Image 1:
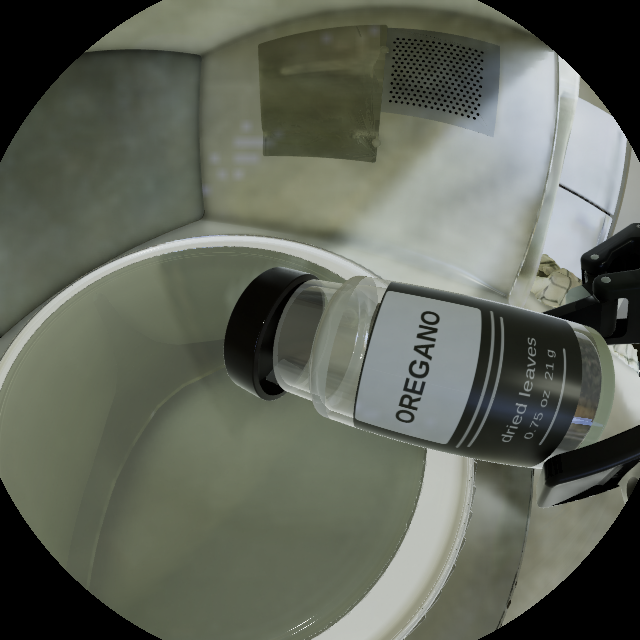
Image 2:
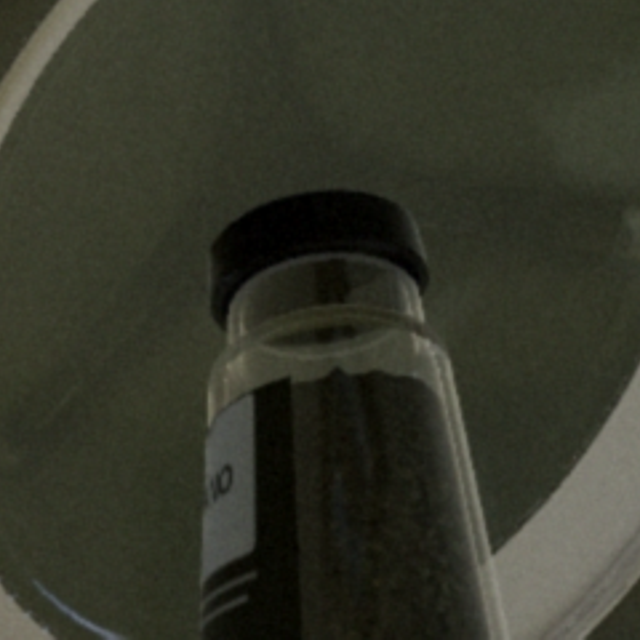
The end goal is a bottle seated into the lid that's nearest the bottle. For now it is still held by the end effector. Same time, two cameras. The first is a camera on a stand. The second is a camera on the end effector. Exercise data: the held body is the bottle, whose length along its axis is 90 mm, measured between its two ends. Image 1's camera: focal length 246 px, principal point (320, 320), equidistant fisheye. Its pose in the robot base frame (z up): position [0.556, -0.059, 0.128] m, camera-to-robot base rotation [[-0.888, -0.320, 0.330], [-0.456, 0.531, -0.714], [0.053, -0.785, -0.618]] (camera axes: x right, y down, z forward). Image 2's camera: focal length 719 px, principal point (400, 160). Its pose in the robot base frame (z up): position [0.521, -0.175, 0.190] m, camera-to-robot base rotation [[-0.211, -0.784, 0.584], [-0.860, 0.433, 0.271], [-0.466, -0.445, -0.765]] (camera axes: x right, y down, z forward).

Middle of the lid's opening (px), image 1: (295, 340)
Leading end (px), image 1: (307, 337)
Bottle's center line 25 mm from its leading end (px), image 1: (382, 356)
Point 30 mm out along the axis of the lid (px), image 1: (381, 372)
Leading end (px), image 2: (325, 310)
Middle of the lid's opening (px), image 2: (323, 299)
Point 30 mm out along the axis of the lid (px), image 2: (346, 448)
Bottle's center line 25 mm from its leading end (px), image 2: (336, 433)
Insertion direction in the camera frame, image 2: [-0.20, -0.77, 0.60]
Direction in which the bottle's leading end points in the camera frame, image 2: [-0.15, -0.71, 0.69]
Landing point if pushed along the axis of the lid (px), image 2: (323, 293)
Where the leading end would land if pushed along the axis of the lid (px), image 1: (297, 333)

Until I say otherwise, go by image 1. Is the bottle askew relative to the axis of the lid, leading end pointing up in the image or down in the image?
Down

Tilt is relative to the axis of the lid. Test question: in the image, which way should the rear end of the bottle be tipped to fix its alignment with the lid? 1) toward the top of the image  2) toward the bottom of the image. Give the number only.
2

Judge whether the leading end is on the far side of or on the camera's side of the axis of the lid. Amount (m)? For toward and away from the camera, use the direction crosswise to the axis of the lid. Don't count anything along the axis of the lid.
Camera's side, 0.0005 m

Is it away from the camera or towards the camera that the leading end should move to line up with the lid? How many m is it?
Away, 0.0005 m

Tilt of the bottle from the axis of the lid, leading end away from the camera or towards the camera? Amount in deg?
Away, 5 deg

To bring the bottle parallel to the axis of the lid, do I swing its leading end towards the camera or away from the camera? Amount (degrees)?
Towards, 5 deg
